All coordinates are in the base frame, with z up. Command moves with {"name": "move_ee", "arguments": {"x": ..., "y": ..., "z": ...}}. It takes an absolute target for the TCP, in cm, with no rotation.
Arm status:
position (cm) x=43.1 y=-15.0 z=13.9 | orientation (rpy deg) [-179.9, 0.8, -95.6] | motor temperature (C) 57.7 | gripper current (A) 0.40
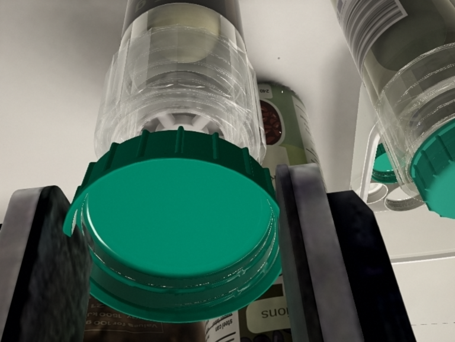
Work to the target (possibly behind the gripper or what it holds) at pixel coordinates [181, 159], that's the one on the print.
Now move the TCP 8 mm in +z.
{"name": "move_ee", "arguments": {"x": 43.1, "y": -15.0, "z": 14.7}}
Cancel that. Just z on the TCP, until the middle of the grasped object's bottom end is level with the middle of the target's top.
{"name": "move_ee", "arguments": {"x": 43.1, "y": -15.0, "z": 11.0}}
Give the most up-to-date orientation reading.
[-179.9, 0.8, -95.6]
